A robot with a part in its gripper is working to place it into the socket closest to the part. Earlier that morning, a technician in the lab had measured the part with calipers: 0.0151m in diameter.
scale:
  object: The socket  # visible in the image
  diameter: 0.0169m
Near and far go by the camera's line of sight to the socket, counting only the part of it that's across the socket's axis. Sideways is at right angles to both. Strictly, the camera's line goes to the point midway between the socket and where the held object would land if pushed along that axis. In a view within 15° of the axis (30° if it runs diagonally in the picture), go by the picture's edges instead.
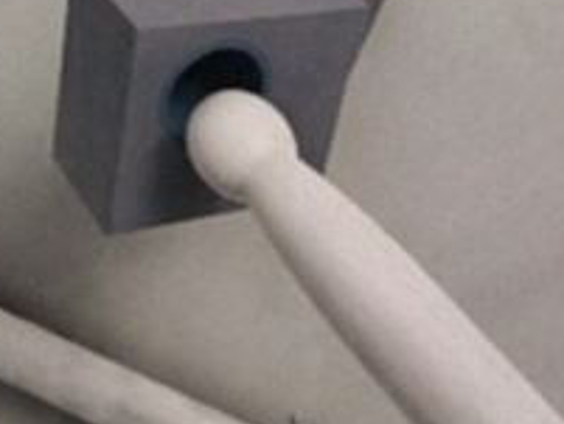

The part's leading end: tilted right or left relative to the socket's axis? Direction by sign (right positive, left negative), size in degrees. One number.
-0.4

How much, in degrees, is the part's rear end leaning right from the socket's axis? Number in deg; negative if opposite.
0.4

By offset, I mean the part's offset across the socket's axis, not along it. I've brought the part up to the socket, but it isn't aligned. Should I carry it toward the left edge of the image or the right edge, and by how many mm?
The right edge, 2.2 mm

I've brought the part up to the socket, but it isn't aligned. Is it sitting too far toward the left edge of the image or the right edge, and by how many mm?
The left edge, 2.2 mm
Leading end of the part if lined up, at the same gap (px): x=224, y=105
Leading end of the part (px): x=207, y=107
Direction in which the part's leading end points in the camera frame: [-0.57, -0.62, 0.54]

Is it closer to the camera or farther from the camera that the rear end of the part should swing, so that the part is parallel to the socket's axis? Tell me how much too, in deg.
Closer, 7.1 deg

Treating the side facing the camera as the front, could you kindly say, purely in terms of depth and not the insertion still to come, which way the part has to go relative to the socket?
Toward the back

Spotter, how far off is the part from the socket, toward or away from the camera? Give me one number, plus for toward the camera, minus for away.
+2.0 mm
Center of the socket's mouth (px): x=215, y=95
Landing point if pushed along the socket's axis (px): x=199, y=98
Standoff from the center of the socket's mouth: 2.9 mm
